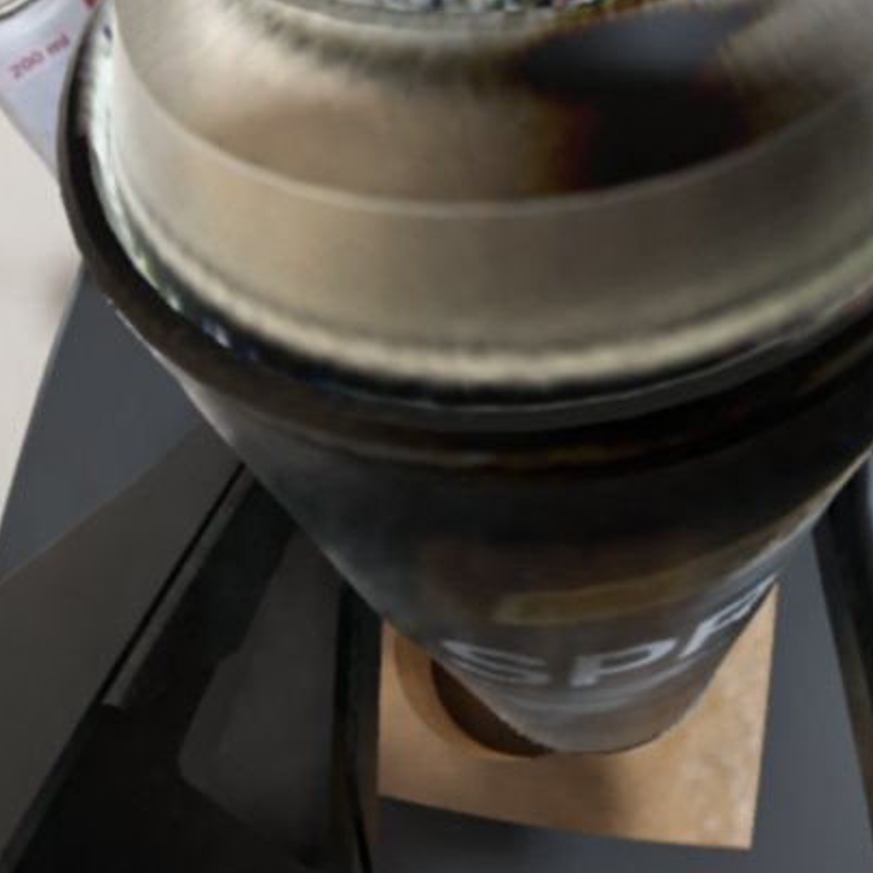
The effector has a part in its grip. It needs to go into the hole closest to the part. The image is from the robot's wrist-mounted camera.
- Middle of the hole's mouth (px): (506,646)
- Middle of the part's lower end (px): (593,628)
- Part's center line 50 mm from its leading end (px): (588,568)
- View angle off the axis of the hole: 12 degrees
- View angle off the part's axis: 11 degrees
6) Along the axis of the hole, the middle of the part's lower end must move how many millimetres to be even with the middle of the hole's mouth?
Hard to tell when looking along the axis: roughly 7 to 31 mm. A side view would help.
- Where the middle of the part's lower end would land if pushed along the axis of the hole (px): (604,641)
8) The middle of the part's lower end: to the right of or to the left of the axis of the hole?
Right
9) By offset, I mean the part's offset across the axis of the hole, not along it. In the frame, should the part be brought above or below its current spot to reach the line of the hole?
Below
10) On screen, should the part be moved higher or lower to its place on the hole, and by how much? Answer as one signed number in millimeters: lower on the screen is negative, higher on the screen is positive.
-1 mm
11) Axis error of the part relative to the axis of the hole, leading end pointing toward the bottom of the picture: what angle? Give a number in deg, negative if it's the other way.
4
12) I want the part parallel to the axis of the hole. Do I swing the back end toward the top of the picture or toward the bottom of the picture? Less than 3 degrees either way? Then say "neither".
Down
